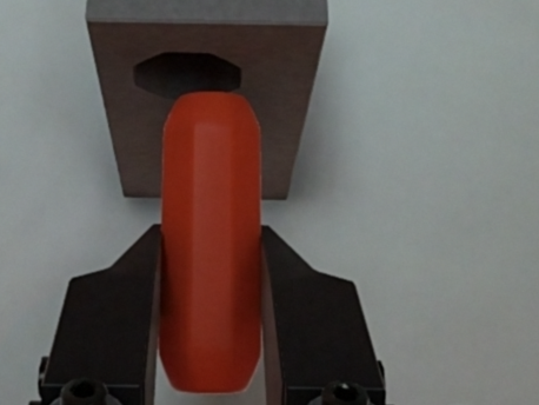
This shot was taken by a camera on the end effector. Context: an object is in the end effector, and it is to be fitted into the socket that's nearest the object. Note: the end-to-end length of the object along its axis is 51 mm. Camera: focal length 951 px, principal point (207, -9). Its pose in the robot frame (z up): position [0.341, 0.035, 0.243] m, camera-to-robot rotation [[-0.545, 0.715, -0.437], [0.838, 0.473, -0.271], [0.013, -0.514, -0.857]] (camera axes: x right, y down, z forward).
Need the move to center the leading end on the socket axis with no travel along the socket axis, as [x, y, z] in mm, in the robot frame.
[2.6, -4.1, -6.0]
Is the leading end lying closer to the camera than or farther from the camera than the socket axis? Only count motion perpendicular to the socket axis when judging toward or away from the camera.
Closer
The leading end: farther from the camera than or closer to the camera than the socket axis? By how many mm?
Closer, 6.1 mm
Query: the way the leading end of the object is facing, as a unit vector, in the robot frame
[-0.82, -0.52, 0.22]
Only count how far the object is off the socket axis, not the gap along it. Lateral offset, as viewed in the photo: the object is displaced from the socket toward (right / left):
Right
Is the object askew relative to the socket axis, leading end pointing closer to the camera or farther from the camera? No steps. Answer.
Closer
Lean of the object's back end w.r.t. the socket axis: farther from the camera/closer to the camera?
Farther
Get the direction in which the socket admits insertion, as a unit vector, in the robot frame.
[-0.85, -0.53, 0.00]
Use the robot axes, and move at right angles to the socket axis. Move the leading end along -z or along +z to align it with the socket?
-z
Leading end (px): (212, 97)
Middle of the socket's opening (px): (187, 77)
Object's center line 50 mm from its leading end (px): (209, 386)
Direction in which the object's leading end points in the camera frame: [0.01, -0.95, 0.32]
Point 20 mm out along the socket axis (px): (184, 174)
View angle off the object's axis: 77.8°
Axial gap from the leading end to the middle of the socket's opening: 7.1 mm
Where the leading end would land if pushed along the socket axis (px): (212, 64)
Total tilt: 12.5°
